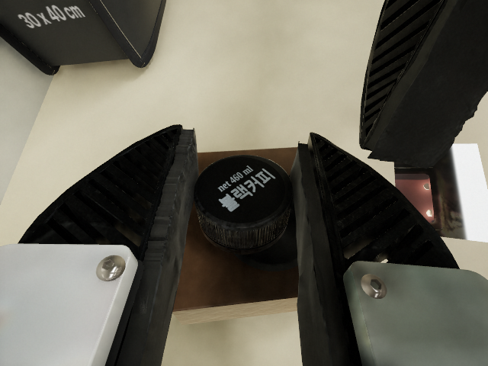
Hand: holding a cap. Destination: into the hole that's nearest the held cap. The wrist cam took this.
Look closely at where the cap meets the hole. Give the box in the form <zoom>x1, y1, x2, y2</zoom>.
<zoom>80, 60, 360, 340</zoom>
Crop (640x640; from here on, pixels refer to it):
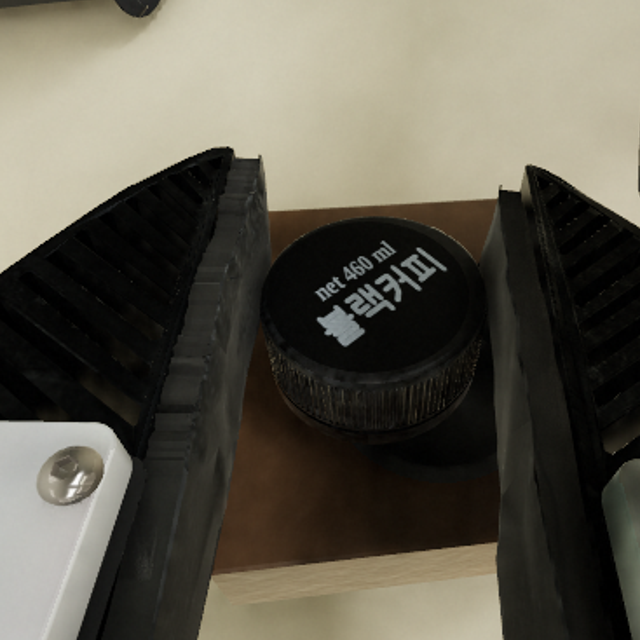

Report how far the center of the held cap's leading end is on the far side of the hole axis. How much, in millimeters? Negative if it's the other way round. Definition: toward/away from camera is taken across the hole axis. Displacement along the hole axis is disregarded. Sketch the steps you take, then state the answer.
Leading end at [374, 353], hole at [437, 371]
Gap along the axis ≈ 7.2 mm
Pushed straight in, it lands at [373, 371]
Its miss has a component of 10.5 px towards the camera
Scale that way ≈ 4.21 px/mm
Offset = 10.5 / 4.21 = 2.5 mm
Answer: -2.5

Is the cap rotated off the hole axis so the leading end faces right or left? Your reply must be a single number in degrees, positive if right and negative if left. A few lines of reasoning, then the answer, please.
Leading end at [374, 353]
10 mm back along its center line: [374, 321]
If it were straight, that would be at [376, 324]
The difference has a component of 2.0 px left
At about 5.41 px/mm, that's 2.0 / 5.41 = 0.4 mm
Its back end leans asin(0.4 / 10) = 2° that way, so its leading end points right
Answer: 2

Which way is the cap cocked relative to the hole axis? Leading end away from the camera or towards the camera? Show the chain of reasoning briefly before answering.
If it were straight, the cap would be seen about 32° from end-on
It's seen about 36° from end-on
Its back end leans 36 - 32 = 4° away from the camera, so its leading end points towards the camera
Answer: towards

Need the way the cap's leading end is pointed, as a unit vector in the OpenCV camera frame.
[-0.01, 0.68, 0.73]

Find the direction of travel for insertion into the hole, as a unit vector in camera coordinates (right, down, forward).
[-0.03, 0.62, 0.78]

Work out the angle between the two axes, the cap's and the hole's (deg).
4 deg
